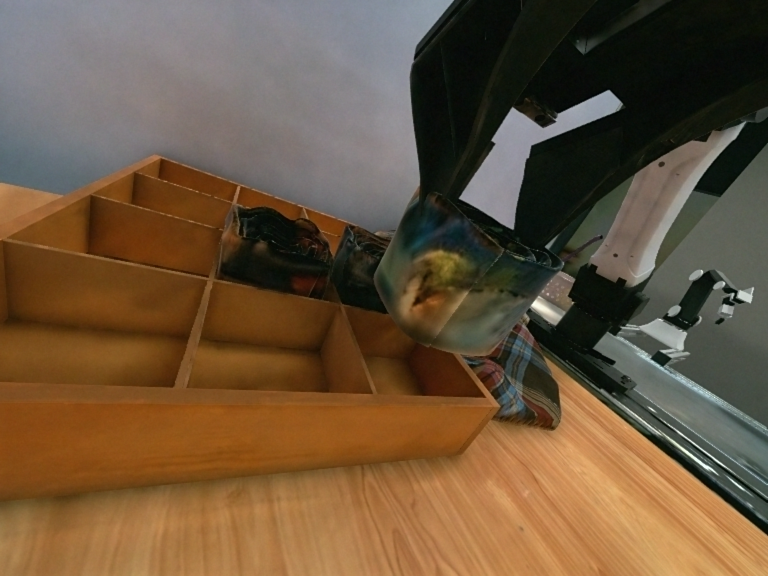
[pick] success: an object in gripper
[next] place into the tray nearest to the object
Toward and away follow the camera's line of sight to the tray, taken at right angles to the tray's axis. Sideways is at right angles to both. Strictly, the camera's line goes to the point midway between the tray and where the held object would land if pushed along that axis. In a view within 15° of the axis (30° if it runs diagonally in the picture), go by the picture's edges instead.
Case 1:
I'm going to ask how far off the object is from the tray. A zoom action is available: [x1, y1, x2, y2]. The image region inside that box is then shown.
[260, 140, 570, 450]
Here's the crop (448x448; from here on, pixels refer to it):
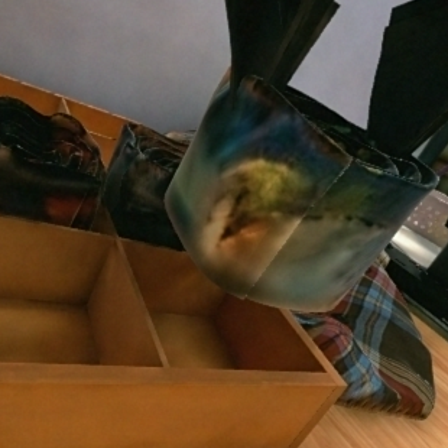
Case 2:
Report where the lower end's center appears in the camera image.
(249,244)
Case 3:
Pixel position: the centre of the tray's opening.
(216,302)
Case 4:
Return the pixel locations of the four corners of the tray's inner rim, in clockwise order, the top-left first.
(119,239), (243,263), (327,374), (170,369)
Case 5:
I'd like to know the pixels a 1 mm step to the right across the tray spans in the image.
2.1
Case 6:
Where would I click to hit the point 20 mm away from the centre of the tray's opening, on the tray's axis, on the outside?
(236,269)
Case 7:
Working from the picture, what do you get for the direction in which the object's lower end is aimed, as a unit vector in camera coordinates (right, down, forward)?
[-0.42, 0.79, 0.44]
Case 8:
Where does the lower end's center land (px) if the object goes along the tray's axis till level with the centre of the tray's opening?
(215,301)
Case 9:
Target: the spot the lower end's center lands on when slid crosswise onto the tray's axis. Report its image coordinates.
(250,244)
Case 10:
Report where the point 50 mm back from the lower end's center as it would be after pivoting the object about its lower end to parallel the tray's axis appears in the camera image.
(307,143)
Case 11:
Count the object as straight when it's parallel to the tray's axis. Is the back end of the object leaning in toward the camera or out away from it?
toward
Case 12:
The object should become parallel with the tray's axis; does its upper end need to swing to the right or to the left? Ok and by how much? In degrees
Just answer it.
Left, 3°
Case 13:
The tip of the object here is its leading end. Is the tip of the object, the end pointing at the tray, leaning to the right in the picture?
No
